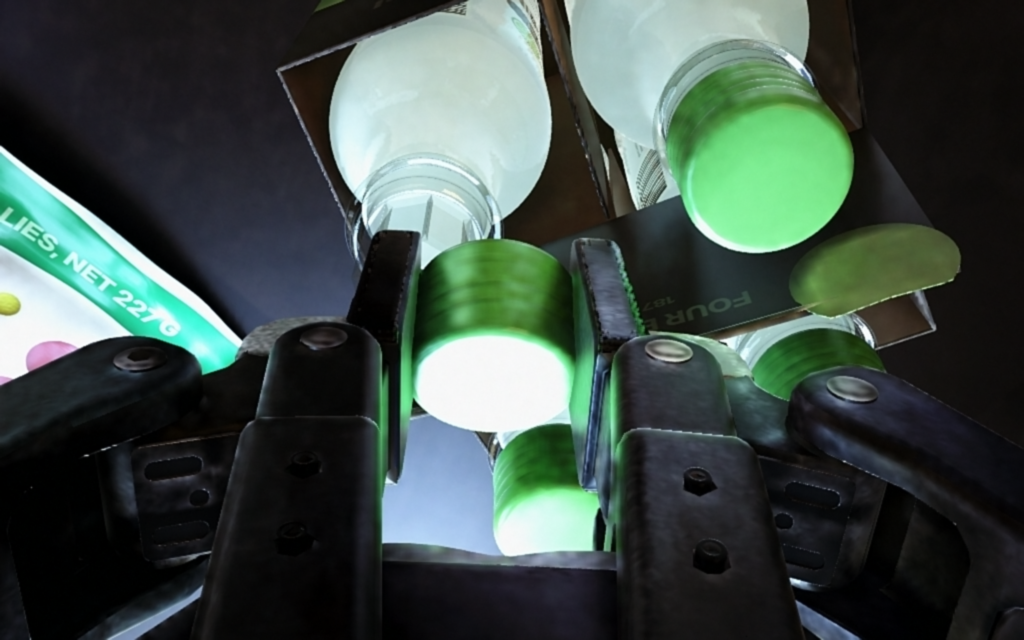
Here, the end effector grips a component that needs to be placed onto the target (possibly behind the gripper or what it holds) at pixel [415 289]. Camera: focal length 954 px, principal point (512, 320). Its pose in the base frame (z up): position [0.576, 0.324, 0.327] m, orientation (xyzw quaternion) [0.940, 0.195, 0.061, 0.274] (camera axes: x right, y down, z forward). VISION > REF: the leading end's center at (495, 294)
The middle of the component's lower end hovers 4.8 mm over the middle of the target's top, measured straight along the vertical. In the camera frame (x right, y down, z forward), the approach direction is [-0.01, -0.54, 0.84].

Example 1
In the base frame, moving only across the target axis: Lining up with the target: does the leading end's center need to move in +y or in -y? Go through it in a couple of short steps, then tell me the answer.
Move right ≈ -12.6 mm, along [0.95, 0.30, 0.00]
Move away from the camera ≈ 3.2 mm, along [0.30, -0.95, 0.00]
y: -12.6 × 0.3 + 3.2 × -0.95 = -6.8 mm
Answer: -y
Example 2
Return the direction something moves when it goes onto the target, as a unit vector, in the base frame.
[0.00, 0.00, -1.00]
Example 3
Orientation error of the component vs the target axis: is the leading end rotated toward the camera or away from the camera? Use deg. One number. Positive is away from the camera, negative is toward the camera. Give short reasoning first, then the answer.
Leading end at (495, 294)
10 mm back along its center line: (494, 344)
If it were straight, that would be at (494, 330)
The difference has a component of 15.9 px away from the camera
At about 5.68 px/mm, that's 15.9 / 5.68 = 2.8 mm
Its back end leans asin(2.8 / 10) = 16° that way, so its leading end points toward the camera
Answer: -16
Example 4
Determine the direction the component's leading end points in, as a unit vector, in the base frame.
[-0.10, 0.26, -0.96]
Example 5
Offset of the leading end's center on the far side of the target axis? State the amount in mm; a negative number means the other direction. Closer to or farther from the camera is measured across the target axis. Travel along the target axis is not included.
-3.2
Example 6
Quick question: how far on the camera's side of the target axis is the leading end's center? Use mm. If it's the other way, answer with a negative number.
+3.2
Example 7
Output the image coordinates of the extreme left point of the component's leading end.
(412, 288)
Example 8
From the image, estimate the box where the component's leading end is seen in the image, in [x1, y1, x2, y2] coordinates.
[412, 235, 577, 347]
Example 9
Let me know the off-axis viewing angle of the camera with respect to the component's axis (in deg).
47 deg
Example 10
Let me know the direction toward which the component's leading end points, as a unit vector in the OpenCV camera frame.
[0.01, -0.75, 0.66]
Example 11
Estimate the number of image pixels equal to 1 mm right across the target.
6.3
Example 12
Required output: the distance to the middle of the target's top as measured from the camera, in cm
15.3 cm
